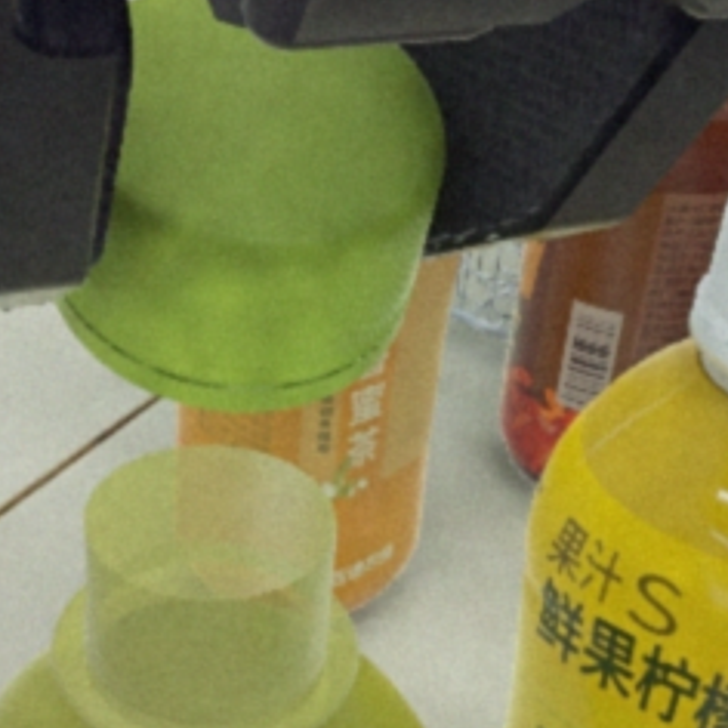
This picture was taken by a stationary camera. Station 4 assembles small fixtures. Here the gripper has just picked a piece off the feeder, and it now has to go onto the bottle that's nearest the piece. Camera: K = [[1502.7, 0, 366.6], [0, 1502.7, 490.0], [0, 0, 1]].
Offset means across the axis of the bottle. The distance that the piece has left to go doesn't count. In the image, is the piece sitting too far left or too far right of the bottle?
Right
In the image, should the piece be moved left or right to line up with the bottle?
Left
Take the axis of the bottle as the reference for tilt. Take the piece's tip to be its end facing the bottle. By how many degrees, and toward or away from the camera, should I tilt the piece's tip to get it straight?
19.0 degrees, toward the camera.
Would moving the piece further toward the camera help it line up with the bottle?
No
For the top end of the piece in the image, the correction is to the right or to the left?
left
